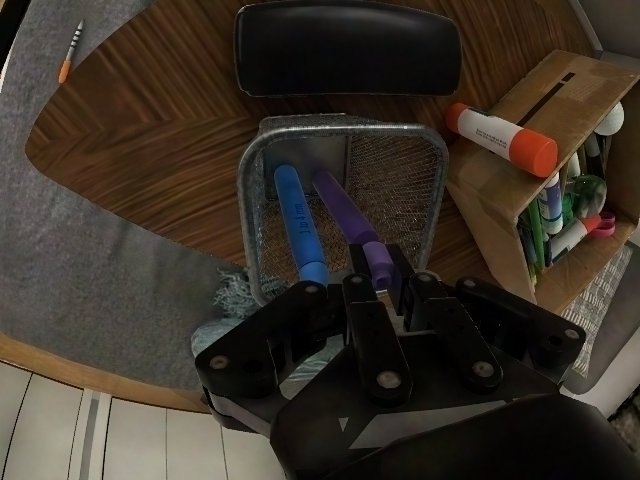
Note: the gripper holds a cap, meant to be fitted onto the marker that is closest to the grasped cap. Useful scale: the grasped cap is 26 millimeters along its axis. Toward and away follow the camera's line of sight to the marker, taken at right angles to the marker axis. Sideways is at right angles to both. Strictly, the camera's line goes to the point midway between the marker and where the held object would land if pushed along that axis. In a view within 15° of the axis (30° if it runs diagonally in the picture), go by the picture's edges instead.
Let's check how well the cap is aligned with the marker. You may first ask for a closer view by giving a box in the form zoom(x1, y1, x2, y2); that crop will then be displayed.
zoom(320, 200, 420, 300)
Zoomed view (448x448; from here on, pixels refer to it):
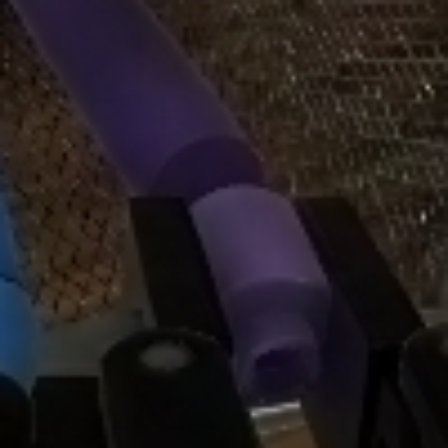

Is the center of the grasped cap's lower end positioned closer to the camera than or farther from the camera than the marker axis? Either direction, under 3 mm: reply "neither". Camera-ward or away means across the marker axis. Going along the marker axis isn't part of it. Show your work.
Leading end at [237, 239], marker at [207, 188]
Gap along the axis ≈ 11.4 mm
Pushed straight on, it lands at [203, 186]
Its miss has a component of 3.3 px closer to the camera
Scale that way ≈ 6.0 px/mm
Offset = 3.3 / 6.0 = 0.5 mm
Answer: neither

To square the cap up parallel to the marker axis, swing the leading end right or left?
Left

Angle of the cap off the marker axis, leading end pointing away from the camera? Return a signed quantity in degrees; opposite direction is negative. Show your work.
Leading end at [237, 239]
20 mm back along its center line: [268, 338]
If it were straight, that would be at [305, 344]
The difference has a component of 21.6 px closer to the camera
At about 6.13 px/mm, that's 21.6 / 6.13 = 3.5 mm
Its tail end leans asin(3.5 / 20) = 10° that way, so its leading end points farther from the camera
Answer: 10

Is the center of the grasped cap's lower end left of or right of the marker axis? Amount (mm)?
Left, 0.3 mm
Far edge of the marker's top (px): [232, 227]
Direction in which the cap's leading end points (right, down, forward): [-0.03, -0.50, 0.86]
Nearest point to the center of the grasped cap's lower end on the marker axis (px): [241, 241]
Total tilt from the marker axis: 13°
